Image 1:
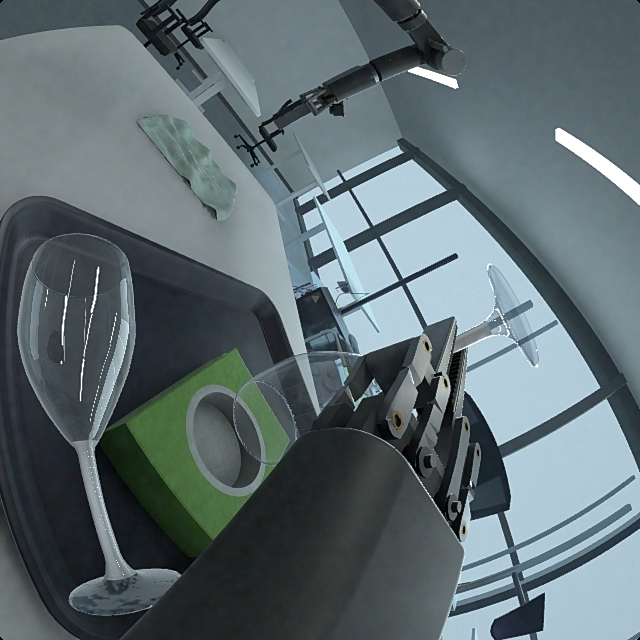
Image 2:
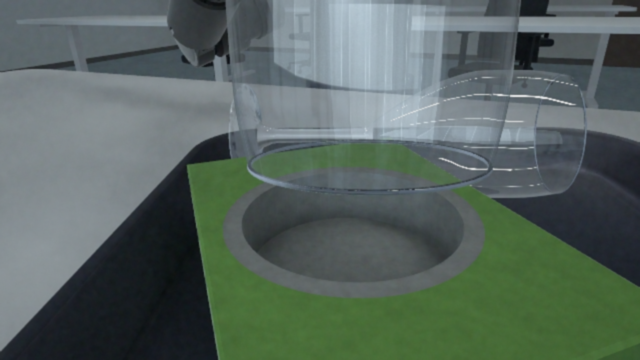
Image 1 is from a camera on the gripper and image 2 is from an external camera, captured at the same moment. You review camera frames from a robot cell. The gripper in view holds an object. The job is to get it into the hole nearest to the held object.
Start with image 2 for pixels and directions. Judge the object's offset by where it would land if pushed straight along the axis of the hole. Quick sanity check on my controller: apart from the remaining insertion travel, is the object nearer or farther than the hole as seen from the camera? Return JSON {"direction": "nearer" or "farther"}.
{"direction": "nearer"}
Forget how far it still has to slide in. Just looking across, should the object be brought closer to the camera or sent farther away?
farther away
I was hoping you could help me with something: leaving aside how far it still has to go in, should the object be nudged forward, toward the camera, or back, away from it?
back
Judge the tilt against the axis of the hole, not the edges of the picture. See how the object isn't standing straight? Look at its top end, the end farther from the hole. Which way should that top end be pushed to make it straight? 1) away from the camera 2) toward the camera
2
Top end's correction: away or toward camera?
toward
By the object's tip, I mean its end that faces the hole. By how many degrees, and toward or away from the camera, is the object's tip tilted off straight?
9 degrees, toward the camera.
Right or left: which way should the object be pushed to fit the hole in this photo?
It should be pushed to the left.
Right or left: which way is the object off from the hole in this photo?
It's off to the right.
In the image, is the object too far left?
No
